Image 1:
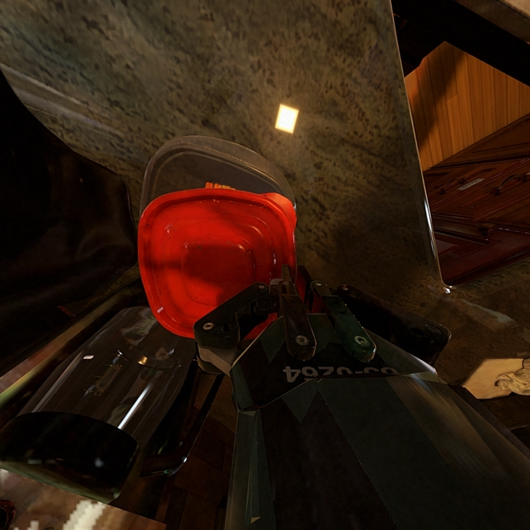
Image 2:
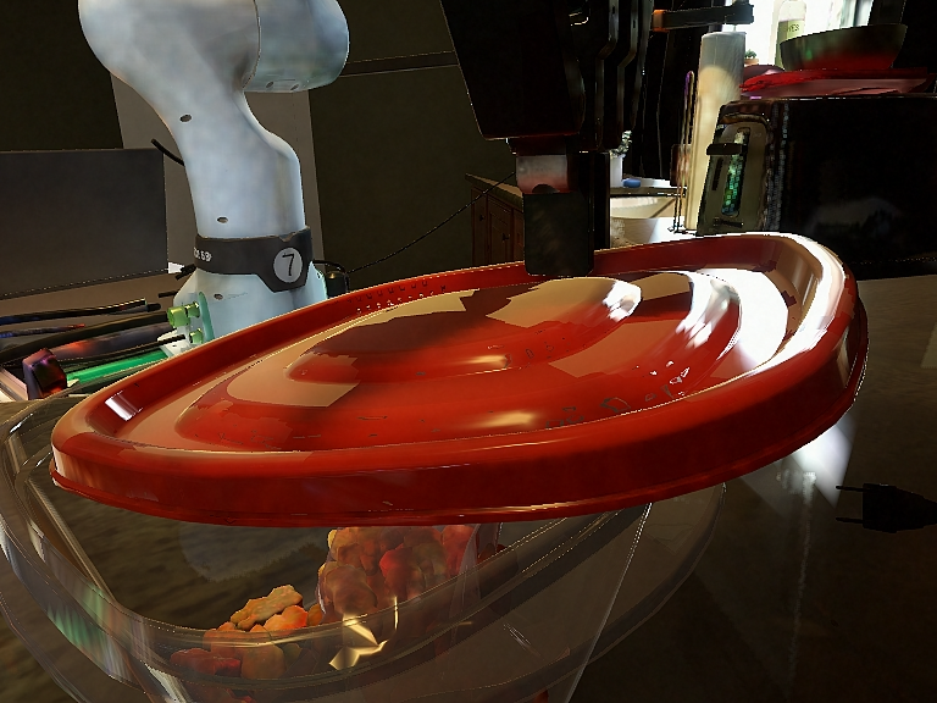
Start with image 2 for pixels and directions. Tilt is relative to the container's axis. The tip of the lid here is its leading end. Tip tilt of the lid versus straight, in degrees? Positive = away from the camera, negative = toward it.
-4.8°
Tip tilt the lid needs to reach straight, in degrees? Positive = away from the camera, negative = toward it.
+4.8°
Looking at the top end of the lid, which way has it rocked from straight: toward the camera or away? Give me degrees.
Away from the camera, 4.8°
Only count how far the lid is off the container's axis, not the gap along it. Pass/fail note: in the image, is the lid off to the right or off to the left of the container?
Off to the right
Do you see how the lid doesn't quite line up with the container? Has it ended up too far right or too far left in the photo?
It's ended up too far right.
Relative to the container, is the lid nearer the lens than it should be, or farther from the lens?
Nearer
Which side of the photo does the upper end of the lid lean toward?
The left.
